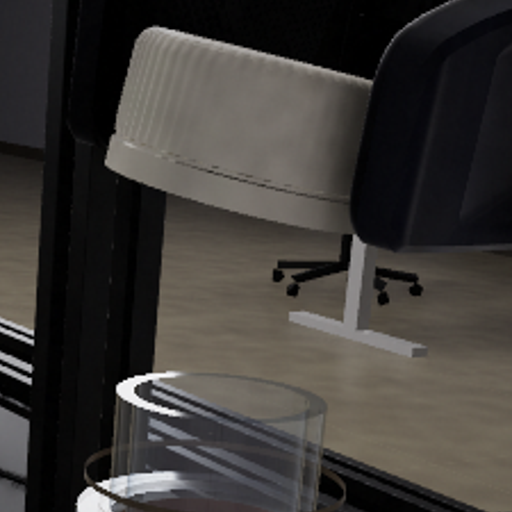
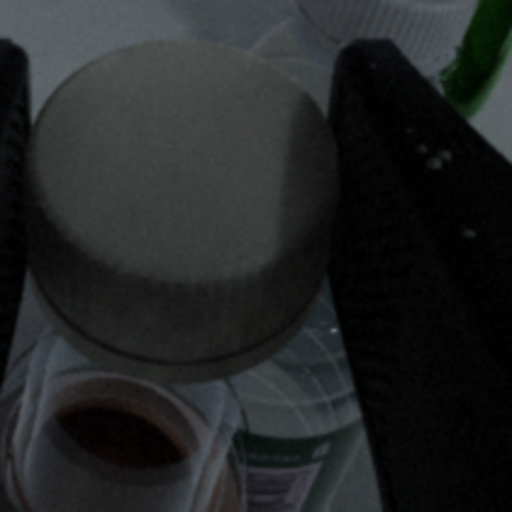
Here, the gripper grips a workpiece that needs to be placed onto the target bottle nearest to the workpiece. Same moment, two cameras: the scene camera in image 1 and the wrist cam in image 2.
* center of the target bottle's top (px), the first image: (221, 396)
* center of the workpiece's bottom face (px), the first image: (237, 195)
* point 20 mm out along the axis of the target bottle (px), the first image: (236, 229)
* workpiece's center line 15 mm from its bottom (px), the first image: (273, 66)
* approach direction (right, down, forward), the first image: [-0.06, 0.96, 0.26]
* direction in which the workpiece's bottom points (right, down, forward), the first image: [-0.24, 0.93, 0.28]
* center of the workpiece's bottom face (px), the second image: (178, 243)
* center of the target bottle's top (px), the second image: (137, 380)
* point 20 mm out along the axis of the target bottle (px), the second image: (169, 269)
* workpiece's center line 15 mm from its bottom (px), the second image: (183, 150)
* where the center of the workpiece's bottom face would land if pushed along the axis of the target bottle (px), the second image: (138, 379)
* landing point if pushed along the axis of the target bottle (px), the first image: (219, 396)
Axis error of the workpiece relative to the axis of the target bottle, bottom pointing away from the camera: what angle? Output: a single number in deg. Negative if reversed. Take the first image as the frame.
1
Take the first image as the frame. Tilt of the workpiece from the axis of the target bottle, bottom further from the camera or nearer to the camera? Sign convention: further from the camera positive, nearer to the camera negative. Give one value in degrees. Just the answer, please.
1
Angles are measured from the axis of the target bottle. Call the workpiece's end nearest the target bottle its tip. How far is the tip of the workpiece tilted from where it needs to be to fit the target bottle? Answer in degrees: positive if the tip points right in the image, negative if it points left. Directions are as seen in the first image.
-10°
